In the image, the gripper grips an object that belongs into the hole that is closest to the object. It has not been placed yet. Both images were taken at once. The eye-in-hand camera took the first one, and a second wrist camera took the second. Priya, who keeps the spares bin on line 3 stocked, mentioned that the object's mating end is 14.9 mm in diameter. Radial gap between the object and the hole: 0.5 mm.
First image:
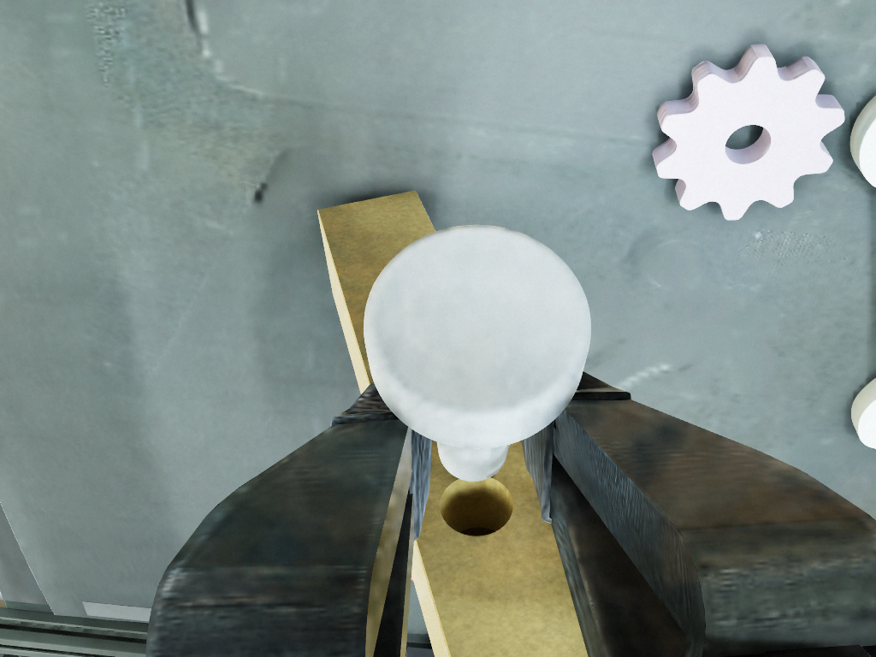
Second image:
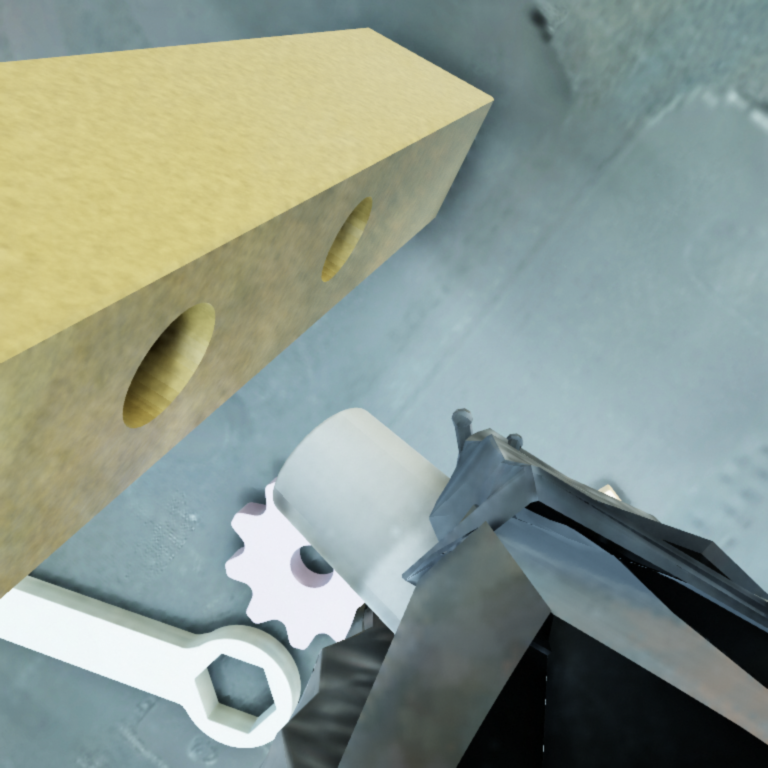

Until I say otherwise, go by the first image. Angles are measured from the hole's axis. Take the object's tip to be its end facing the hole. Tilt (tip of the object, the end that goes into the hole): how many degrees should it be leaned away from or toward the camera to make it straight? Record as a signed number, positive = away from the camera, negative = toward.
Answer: -21°
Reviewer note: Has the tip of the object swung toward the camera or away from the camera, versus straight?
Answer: The tip has swung 21° away from the camera.
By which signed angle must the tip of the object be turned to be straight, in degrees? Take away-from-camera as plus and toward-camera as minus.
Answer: -21°
